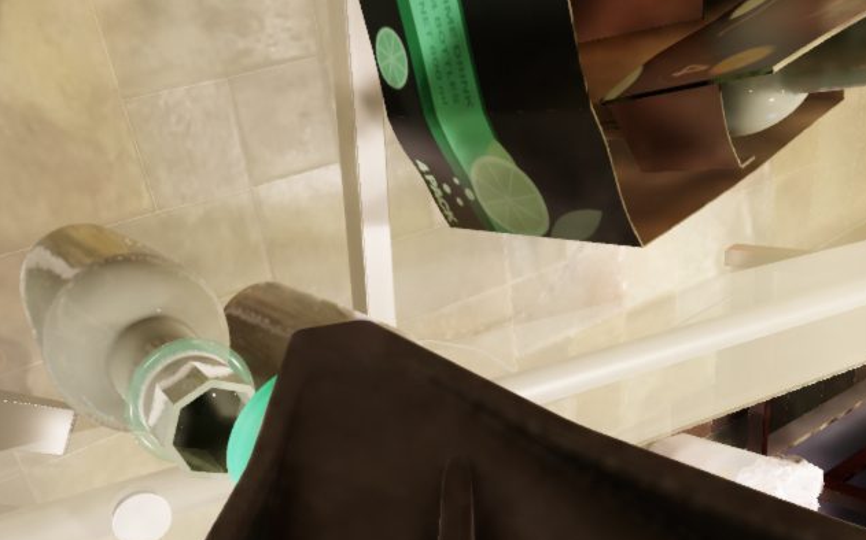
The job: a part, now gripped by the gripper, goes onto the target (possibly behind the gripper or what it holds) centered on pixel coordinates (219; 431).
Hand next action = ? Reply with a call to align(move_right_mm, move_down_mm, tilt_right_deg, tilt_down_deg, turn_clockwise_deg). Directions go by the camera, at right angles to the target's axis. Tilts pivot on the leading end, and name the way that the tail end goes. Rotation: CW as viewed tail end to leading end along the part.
align(-6.5, 6.2, -10, -12, 0)
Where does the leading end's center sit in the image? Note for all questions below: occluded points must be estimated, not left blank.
x=298, y=433
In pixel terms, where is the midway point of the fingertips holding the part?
x=356, y=387
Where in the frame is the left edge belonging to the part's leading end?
x=225, y=455
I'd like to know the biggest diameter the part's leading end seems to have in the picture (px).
164
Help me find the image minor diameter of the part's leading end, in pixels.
109
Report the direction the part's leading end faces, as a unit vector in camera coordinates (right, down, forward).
[-0.58, -0.48, 0.66]
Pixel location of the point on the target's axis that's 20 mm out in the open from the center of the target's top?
x=259, y=474
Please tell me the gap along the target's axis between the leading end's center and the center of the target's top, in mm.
21
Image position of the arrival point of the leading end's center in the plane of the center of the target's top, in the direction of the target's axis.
x=251, y=394
